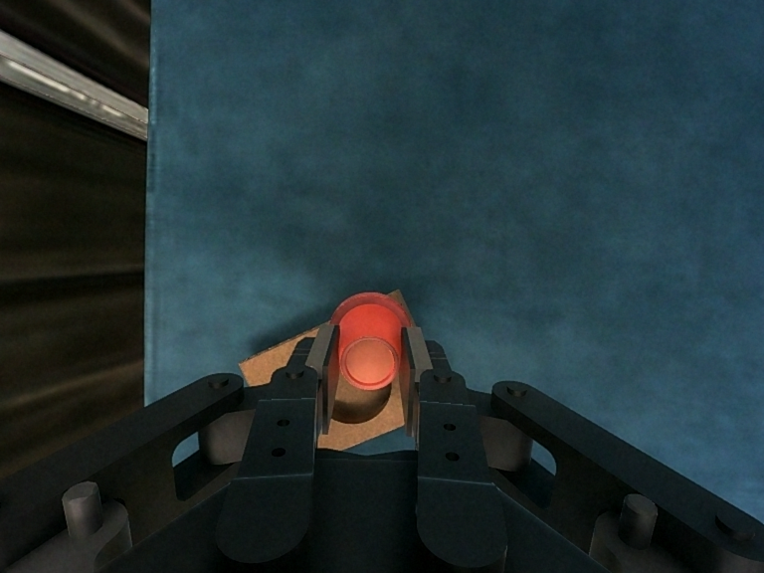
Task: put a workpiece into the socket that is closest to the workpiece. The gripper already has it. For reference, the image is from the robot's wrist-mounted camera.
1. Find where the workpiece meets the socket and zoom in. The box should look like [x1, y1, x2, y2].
[250, 120, 540, 410]
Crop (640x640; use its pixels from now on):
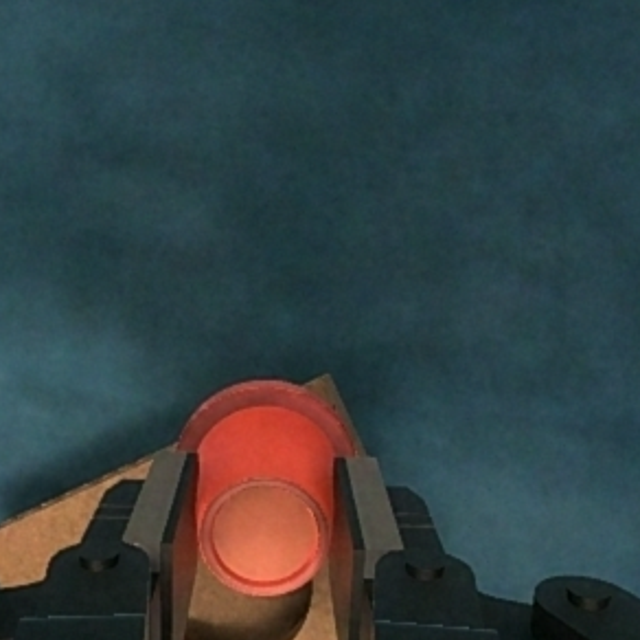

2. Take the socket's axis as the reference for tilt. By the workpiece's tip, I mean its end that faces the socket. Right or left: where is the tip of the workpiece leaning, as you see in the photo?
left

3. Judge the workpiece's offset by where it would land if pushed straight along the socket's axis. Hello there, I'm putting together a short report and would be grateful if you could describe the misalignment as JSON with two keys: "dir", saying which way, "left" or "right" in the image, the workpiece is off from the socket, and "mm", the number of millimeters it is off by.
{"dir": "right", "mm": 9.8}

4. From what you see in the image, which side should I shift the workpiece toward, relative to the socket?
The left

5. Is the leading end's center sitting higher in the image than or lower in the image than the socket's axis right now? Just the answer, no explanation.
higher

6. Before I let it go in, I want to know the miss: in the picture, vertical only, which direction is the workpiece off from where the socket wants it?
Up

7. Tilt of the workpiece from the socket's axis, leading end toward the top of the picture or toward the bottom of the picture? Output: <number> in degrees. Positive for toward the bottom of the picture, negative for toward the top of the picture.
-10.7

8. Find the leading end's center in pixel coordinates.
[266, 466]

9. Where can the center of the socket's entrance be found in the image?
[221, 581]

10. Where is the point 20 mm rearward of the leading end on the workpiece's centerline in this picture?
[265, 509]

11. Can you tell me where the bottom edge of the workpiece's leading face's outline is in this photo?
[266, 549]

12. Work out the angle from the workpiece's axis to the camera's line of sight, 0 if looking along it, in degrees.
20.6

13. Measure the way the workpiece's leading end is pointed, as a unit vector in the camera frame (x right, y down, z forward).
[-0.02, -0.25, 0.97]

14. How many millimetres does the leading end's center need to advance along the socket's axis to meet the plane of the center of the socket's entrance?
6.3 mm

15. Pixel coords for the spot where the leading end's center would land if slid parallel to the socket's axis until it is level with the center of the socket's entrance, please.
[270, 460]

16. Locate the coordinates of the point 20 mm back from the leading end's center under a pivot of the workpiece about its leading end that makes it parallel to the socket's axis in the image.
[247, 487]

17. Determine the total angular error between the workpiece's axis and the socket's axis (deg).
13.5
